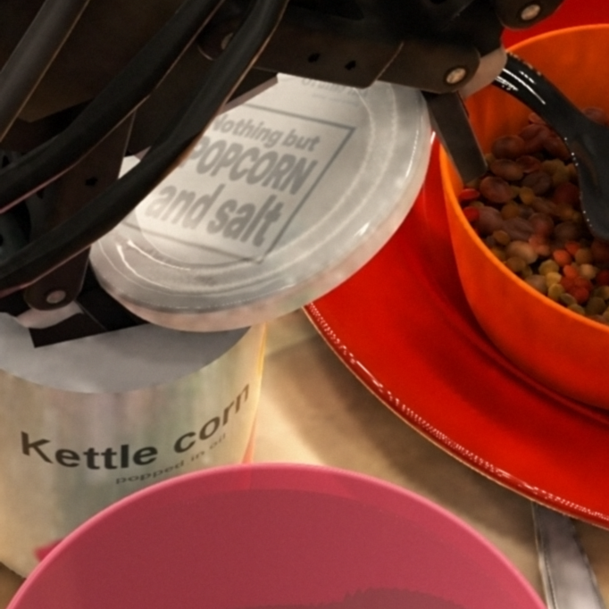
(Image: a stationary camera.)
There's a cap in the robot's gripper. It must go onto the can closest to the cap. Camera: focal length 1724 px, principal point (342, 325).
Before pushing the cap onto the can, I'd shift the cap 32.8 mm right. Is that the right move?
Not yet. That move goes the wrong way. Swing the cap's top 27 deg right, pivoting on its leading end. Move the cap 32.8 mm left. Then slide it straight on.
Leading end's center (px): (259, 182)
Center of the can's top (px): (103, 256)
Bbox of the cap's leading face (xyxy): [96, 47, 432, 333]
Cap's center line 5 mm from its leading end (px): (249, 167)
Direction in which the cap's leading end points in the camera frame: [0.37, 0.58, 0.72]
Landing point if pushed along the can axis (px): (254, 259)
